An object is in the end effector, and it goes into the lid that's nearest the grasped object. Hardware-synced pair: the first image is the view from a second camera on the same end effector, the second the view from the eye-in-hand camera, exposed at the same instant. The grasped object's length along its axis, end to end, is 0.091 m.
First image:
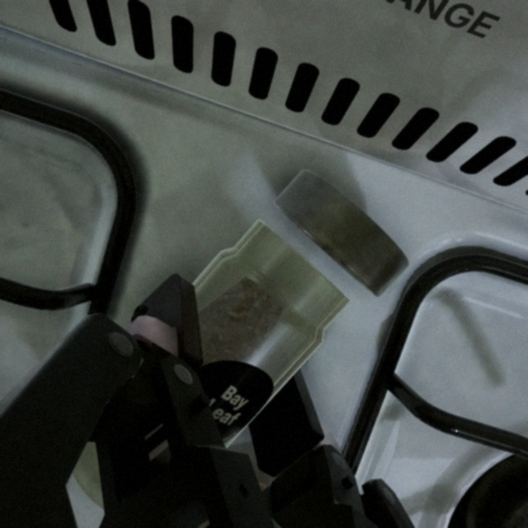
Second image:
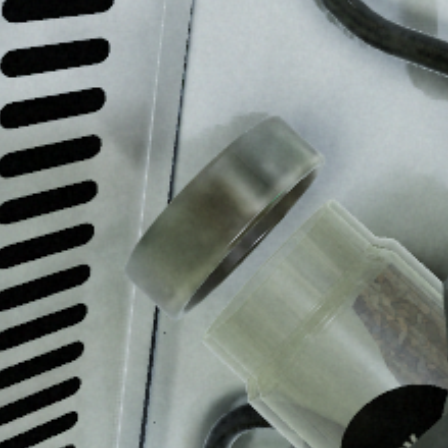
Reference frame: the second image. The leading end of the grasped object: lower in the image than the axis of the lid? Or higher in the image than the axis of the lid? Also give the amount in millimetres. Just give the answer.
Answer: 2.2 mm lower
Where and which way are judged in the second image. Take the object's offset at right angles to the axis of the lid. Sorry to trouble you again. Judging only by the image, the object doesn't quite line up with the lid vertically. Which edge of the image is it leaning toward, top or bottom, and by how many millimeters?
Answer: Bottom, 2.2 mm
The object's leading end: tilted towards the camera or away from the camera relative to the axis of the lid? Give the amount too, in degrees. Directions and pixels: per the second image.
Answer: 1° away
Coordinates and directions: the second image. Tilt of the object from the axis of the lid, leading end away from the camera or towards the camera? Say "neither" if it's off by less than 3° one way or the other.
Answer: neither
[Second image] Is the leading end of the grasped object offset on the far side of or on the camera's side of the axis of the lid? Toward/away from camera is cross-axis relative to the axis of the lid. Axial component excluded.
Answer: far side
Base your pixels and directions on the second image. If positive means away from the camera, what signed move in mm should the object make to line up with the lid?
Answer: -1.6 mm
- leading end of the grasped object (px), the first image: [304, 259]
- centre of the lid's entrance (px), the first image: [324, 250]
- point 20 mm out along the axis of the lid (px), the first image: [281, 297]
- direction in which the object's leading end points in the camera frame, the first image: [0.66, -0.75, -0.08]
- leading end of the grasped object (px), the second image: [268, 267]
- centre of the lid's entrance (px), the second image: [253, 238]
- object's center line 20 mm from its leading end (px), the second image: [341, 334]
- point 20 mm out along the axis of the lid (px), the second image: [326, 305]
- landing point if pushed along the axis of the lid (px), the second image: [246, 247]
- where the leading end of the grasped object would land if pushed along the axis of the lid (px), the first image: [318, 244]
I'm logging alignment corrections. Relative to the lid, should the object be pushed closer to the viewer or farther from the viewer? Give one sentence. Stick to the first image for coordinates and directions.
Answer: It should be pushed farther from the viewer.
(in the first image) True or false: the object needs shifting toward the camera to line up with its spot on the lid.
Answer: False
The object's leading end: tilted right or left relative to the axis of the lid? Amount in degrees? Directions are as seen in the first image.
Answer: 1° left
